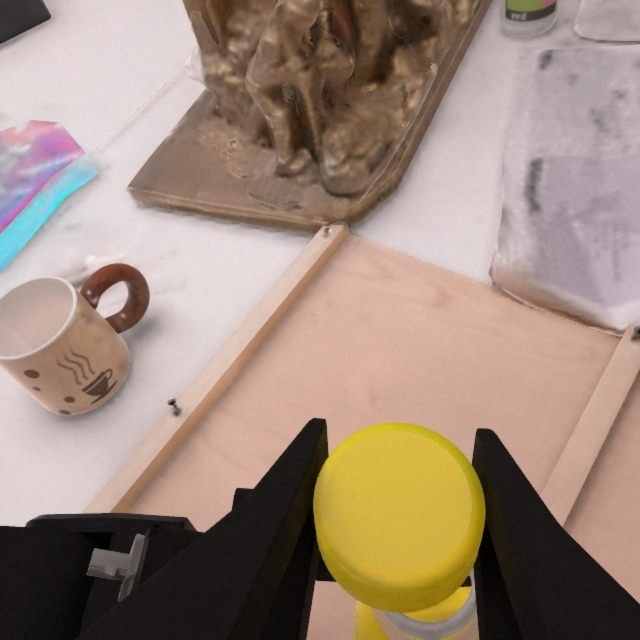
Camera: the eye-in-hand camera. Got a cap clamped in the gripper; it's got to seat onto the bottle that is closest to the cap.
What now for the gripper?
Swing the cap's top 7° to the left, pivoting on its lower end. Shift the cap 3 mm to the right. Then slide it straight on.

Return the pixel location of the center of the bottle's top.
(425, 572)

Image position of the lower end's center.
(396, 526)

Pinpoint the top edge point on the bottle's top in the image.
(420, 519)

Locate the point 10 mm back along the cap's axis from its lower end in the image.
(397, 511)

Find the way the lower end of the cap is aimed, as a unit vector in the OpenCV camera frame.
[0.09, 0.56, 0.83]

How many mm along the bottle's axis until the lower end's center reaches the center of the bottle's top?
Can't tell exactly when looking along the axis: probably 22 to 39 mm. A look from the side would help.

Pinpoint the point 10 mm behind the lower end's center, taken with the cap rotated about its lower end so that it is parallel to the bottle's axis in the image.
(390, 510)

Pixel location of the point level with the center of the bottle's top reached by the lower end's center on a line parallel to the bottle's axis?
(412, 571)
